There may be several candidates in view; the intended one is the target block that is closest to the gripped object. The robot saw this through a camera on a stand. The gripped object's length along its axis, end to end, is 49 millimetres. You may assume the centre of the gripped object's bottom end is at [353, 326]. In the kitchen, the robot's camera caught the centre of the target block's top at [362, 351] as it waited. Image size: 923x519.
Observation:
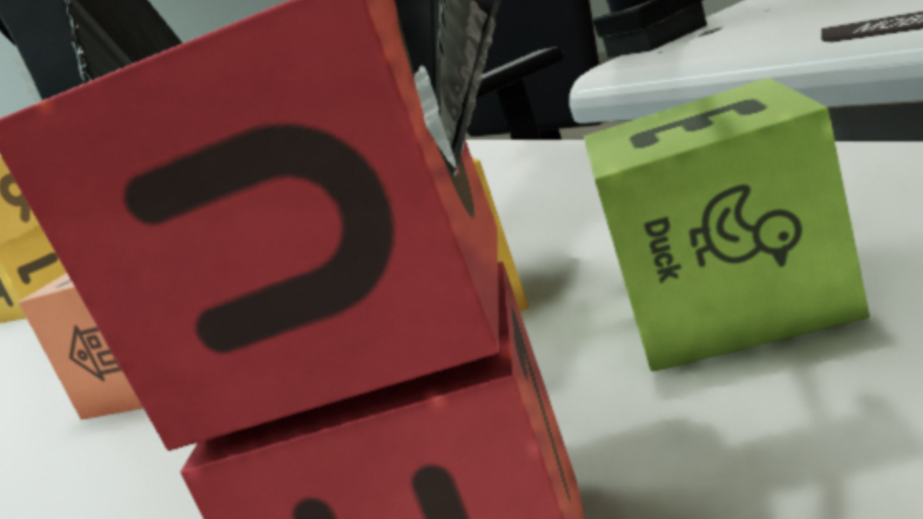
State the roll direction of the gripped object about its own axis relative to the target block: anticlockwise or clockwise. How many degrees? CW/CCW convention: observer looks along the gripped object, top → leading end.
2.4° clockwise

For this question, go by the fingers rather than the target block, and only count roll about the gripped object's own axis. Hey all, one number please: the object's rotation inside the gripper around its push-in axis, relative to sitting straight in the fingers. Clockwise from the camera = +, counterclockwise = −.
1.9°

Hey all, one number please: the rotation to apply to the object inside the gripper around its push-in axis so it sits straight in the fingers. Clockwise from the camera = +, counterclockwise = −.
-1.9°

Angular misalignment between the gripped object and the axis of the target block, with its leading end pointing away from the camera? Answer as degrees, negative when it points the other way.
2.6

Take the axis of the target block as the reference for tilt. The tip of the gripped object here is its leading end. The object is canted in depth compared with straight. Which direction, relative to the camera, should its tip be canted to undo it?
Toward the camera
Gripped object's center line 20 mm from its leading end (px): [303, 215]
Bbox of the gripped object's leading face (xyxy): [166, 228, 500, 453]
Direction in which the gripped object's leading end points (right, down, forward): [0.35, 0.87, 0.34]
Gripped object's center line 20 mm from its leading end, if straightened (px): [306, 212]
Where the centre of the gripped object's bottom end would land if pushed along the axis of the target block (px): [363, 351]
